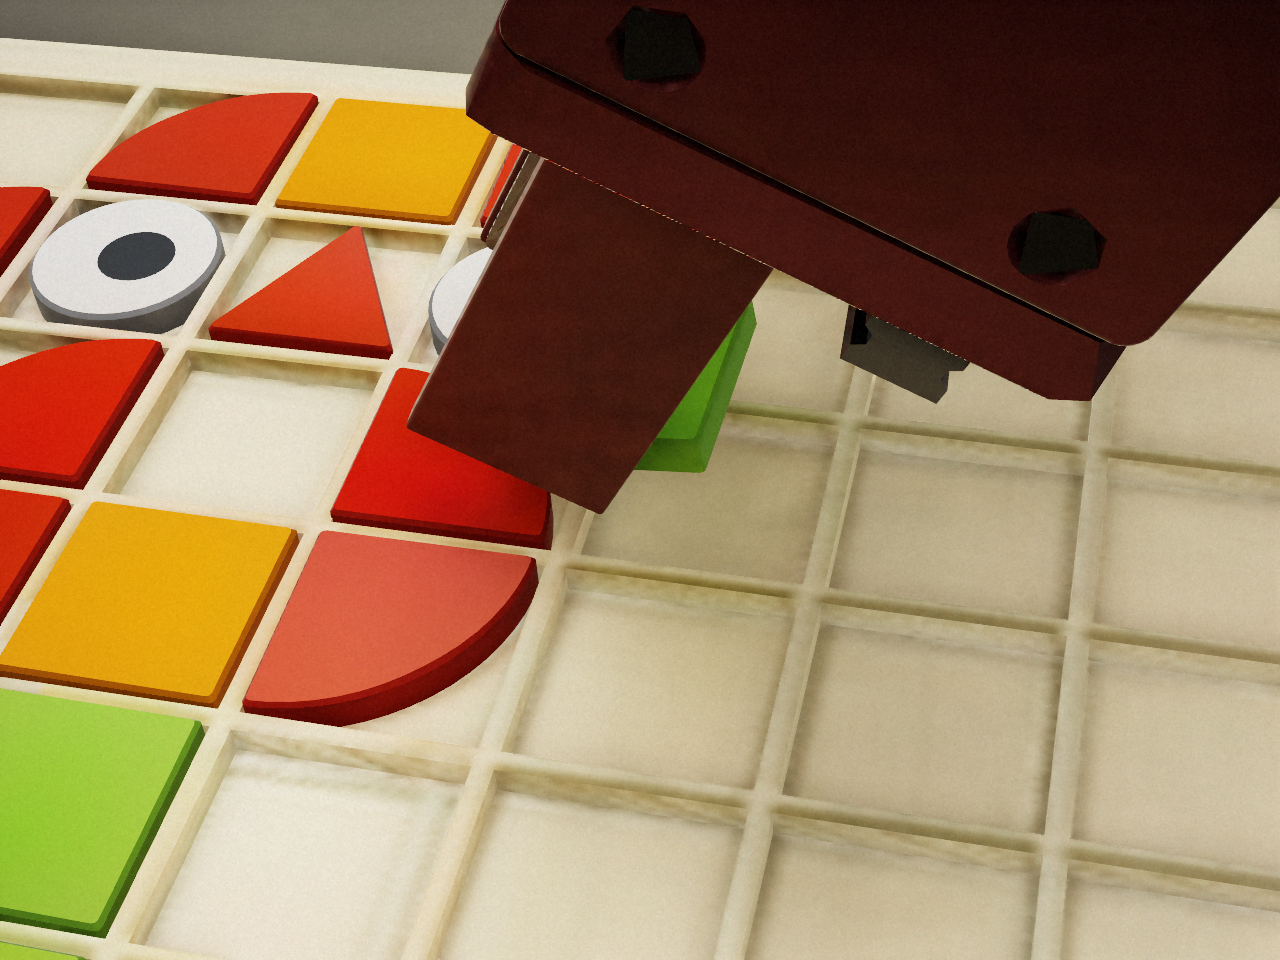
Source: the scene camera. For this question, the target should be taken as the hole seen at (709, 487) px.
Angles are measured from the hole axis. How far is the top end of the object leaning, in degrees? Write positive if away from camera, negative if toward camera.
+2°
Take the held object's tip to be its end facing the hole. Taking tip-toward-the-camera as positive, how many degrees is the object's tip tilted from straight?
2 degrees
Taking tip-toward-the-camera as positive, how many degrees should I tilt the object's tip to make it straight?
-2 degrees
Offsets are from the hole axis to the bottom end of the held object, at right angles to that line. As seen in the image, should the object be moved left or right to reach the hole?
Right
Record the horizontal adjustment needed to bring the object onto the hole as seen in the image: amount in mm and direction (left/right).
9 mm right
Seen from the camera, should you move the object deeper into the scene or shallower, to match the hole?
Shallower
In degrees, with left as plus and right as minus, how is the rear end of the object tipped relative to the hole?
+8°
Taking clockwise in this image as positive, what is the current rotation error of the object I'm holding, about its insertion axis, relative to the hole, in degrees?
+2°
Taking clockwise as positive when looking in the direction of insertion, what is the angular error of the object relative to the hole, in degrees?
2°
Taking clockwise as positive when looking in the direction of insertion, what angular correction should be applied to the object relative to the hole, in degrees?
-2°
